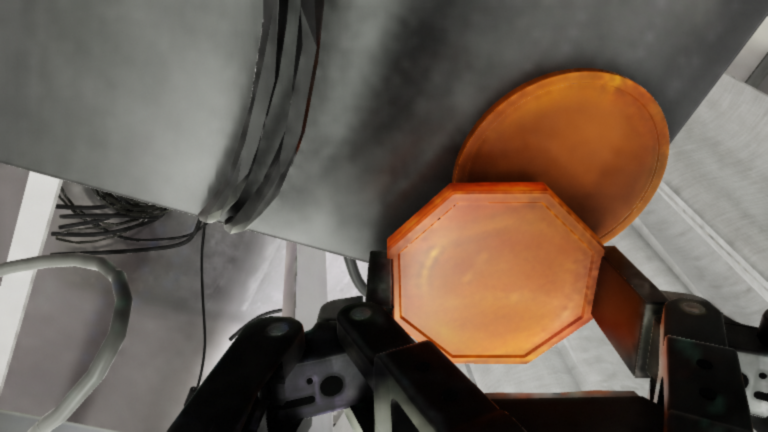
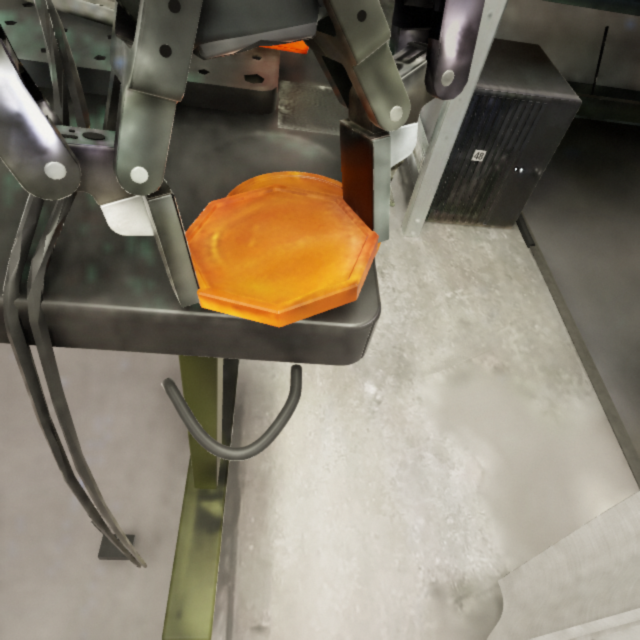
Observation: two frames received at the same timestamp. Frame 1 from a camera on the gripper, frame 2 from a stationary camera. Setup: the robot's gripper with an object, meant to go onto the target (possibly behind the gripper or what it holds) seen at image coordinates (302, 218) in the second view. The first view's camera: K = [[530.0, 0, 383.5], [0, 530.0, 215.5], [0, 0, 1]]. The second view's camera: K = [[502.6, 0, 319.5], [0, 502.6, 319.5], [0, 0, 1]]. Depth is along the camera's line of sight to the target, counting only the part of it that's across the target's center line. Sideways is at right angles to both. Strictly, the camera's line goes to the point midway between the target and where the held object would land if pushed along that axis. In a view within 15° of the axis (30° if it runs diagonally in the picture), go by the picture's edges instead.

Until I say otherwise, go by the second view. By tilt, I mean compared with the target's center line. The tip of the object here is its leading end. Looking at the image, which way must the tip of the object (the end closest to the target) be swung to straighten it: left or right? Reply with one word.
left

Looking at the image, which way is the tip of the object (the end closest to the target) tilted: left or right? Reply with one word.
right

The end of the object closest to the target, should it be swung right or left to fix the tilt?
It should be swung left.

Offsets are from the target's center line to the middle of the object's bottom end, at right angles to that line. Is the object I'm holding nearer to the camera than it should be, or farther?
It's nearer than it should be.

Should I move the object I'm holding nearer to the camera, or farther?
I should move it farther.

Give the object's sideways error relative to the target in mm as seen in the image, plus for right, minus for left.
-7.3 mm

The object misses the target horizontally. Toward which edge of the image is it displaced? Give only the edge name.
left
